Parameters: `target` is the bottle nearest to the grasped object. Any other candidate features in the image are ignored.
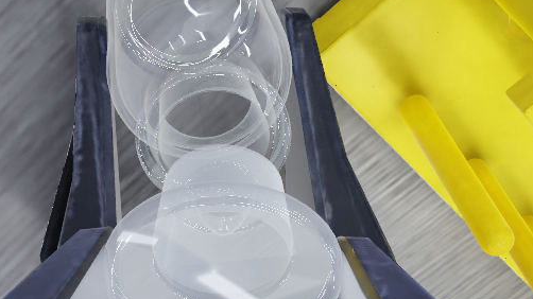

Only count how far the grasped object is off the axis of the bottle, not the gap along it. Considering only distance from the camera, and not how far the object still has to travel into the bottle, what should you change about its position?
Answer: Move it farther from the camera
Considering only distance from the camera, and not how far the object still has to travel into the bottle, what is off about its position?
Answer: It is too close to the camera
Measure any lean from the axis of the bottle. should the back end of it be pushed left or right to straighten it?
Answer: right
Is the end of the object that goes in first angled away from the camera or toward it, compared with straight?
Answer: toward
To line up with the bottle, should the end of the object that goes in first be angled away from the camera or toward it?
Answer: away
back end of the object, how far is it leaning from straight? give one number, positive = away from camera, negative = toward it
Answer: +7.1°
